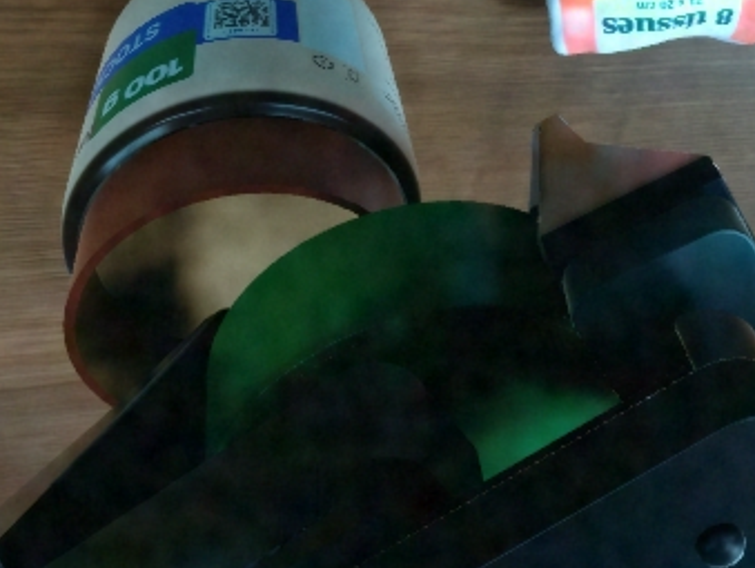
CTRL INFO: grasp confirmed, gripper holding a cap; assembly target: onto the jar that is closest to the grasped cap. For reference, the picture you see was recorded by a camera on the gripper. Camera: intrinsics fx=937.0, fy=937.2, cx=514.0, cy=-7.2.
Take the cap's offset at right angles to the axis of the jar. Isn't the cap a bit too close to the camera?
No

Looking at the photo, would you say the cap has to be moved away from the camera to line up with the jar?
No

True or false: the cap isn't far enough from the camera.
False

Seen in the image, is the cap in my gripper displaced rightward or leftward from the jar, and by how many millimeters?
Rightward, 26.8 mm

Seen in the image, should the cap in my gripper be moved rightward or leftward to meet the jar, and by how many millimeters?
Leftward, 26.8 mm

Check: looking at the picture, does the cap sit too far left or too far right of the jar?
Too far right
